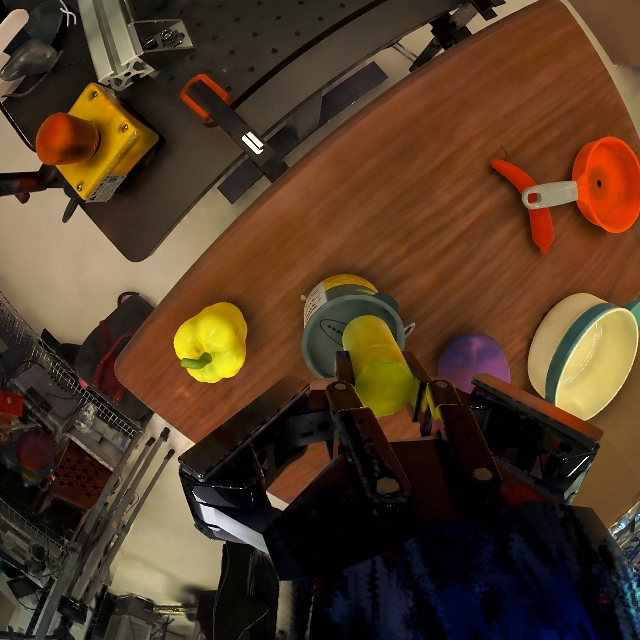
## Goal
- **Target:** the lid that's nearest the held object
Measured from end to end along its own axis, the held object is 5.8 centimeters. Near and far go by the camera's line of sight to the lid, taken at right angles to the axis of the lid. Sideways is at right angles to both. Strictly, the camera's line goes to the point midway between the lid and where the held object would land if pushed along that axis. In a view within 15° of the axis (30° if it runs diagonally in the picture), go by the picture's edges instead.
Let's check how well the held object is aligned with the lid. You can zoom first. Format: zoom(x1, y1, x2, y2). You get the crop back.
zoom(280, 230, 500, 450)
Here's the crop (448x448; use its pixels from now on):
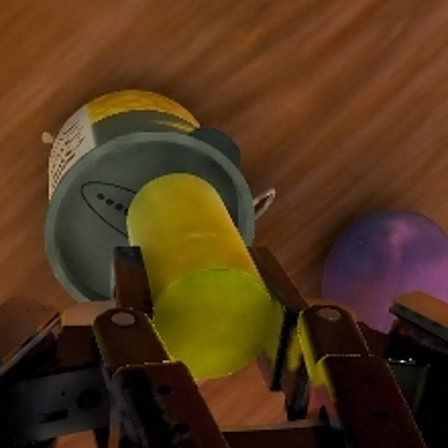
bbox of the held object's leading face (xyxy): [126, 172, 224, 262]
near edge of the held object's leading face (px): (160, 175)
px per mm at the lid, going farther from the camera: 2.9

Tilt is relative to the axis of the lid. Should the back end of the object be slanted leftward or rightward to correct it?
It should be slanted rightward.

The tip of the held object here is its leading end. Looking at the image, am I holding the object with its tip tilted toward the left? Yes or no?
No

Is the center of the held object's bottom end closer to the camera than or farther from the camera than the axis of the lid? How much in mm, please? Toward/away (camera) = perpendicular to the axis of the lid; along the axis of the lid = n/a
4 mm closer

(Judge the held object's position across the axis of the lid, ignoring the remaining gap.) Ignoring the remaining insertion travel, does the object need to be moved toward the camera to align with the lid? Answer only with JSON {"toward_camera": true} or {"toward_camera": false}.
{"toward_camera": false}

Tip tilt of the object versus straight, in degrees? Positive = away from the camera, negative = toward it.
+2°

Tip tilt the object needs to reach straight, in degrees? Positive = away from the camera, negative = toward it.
-2°
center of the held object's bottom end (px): (175, 219)
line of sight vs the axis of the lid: 28°
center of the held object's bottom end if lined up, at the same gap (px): (153, 239)
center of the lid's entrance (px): (152, 234)
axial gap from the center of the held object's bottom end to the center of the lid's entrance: 3 mm
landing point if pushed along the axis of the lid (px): (173, 214)
